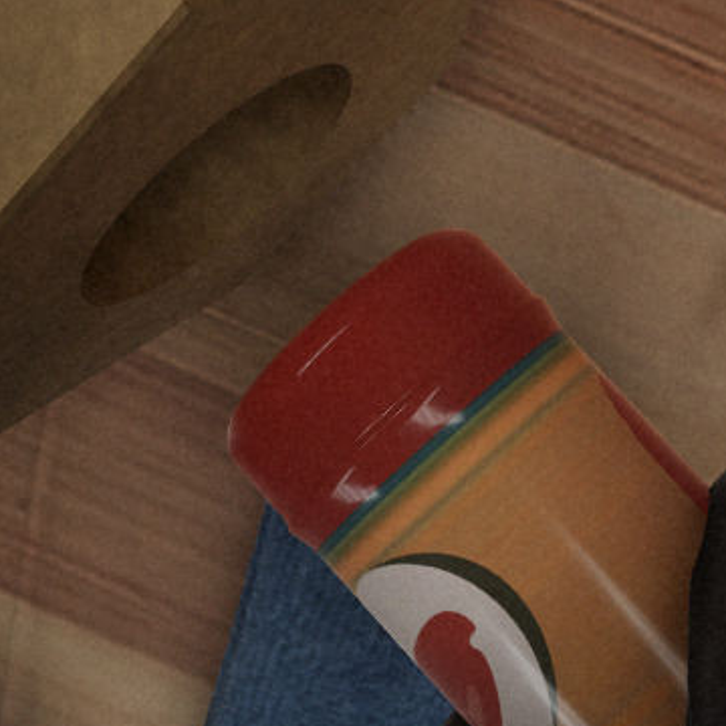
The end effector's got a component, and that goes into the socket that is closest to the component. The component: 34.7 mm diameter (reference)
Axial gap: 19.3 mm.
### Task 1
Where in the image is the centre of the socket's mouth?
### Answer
(221, 188)
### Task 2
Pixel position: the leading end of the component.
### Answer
(338, 324)
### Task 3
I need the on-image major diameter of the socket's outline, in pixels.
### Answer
352 px
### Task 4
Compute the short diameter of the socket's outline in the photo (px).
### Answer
98 px
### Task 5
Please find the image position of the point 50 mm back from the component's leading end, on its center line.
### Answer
(673, 694)
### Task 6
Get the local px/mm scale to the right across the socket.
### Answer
9.6
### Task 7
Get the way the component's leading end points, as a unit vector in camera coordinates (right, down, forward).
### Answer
[-0.67, -0.74, 0.07]
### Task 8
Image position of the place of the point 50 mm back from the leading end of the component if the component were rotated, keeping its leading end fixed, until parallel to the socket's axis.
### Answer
(670, 695)
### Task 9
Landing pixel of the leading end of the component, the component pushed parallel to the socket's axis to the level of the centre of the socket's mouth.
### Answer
(213, 186)
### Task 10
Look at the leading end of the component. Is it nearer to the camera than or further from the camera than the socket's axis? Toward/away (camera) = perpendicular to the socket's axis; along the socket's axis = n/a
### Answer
nearer
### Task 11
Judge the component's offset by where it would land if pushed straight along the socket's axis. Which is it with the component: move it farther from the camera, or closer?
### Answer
Move it farther from the camera, 2.6 mm.
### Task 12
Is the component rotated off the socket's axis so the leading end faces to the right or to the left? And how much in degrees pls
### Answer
left, 0.3 degrees
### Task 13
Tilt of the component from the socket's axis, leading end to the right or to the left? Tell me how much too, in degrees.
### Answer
left, 0.3 degrees
